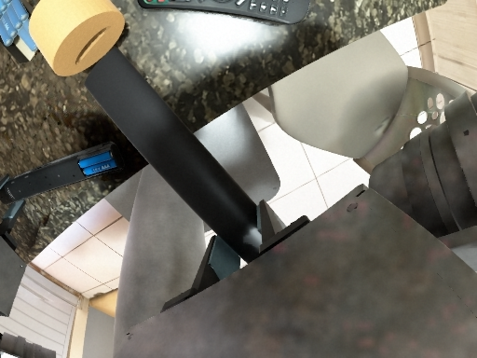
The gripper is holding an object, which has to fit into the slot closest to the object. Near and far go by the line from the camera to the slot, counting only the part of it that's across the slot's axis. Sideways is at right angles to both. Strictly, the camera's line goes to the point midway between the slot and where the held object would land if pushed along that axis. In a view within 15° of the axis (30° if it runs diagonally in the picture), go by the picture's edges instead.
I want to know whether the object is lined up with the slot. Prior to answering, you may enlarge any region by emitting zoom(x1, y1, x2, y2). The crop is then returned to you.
zoom(0, 0, 230, 230)
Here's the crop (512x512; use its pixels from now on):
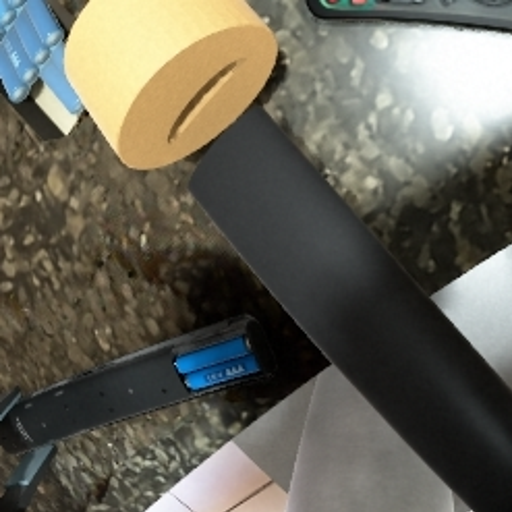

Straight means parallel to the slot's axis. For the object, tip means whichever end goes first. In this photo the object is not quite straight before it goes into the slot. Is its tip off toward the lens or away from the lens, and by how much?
Away from the lens, 4.9°

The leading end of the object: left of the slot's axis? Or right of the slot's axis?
left

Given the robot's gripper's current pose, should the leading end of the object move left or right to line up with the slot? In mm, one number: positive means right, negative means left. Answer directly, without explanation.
5

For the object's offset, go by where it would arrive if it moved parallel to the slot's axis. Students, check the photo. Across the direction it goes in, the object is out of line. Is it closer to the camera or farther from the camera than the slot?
Farther

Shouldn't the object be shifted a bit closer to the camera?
Yes
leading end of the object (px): [217, 148]
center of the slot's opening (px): [199, 100]
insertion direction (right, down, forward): [-0.61, -0.73, -0.31]
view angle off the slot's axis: 59.7°
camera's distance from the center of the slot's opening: 19.2 cm
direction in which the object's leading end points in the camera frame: [-0.64, -0.73, -0.23]
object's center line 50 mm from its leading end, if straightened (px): [306, 257]
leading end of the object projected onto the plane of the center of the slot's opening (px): [190, 113]
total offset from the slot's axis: 6 mm
